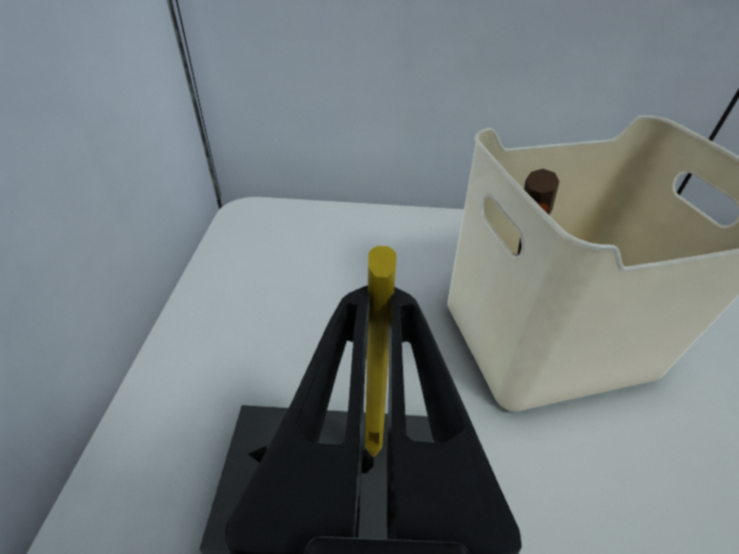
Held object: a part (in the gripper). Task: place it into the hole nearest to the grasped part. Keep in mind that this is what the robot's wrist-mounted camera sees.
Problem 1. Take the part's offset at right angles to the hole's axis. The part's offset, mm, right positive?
4.7 mm
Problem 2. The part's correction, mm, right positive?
-4.7 mm
